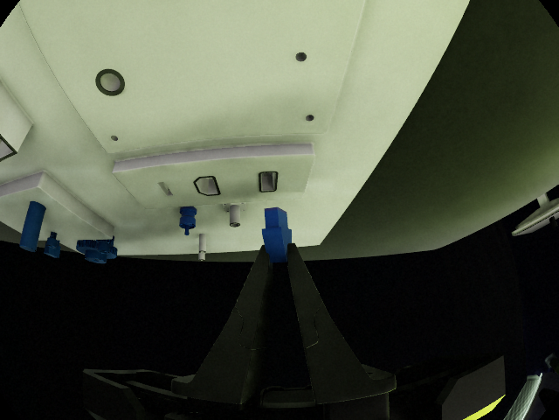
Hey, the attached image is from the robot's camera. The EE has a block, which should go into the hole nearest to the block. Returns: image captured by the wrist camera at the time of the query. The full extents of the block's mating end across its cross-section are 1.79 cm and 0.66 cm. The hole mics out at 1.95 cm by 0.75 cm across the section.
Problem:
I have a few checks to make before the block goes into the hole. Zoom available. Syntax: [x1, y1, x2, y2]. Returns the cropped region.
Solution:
[180, 110, 370, 300]
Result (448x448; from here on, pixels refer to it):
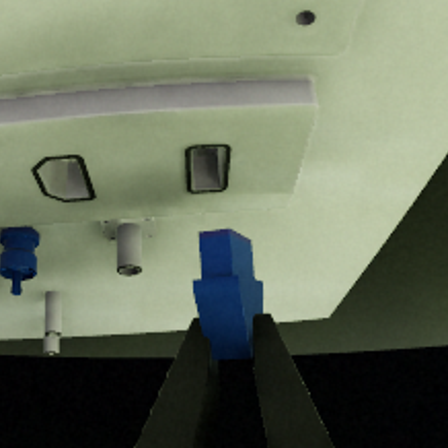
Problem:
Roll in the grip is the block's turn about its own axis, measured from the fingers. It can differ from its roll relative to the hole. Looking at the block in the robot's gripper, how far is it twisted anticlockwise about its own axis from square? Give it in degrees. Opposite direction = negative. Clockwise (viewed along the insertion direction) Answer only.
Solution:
12
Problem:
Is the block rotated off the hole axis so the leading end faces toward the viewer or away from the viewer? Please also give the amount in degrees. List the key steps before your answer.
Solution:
If it were straight, the block would be seen about 65° from end-on
It's seen about 81° from end-on
Its tail end leans 81 - 65 = 16° away from the viewer, so its leading end points toward the viewer
Answer: Toward, 16 deg
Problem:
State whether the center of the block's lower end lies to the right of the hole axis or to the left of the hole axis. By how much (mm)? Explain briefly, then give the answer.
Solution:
Leading end at (226, 236), hole at (207, 170)
Gap along the axis ≈ 24.2 mm
Pushed straight in, it lands at (217, 142)
Its miss has a component of 11.9 px to the right
Scale that way ≈ 4.09 px/mm
Offset = 11.9 / 4.09 = 2.9 mm
Answer: Right, 2.9 mm
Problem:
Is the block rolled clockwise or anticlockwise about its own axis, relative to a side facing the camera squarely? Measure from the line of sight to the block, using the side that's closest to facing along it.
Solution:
Anticlockwise
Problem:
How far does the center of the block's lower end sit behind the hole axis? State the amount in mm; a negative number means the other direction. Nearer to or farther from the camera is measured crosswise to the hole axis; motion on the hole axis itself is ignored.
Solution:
-12.0
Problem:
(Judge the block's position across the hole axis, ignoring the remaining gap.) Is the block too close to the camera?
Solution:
Yes.
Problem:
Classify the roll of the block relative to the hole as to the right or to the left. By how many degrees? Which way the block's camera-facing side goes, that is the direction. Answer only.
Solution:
Left, 21 deg
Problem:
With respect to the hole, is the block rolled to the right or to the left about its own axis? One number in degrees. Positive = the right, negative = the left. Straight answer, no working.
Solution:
-21
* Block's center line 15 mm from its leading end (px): (232, 306)
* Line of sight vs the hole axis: 58 deg
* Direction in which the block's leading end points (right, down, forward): [-0.08, -0.98, 0.16]
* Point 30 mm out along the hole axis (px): (217, 281)
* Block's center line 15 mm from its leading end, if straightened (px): (233, 303)
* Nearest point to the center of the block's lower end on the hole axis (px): (215, 258)
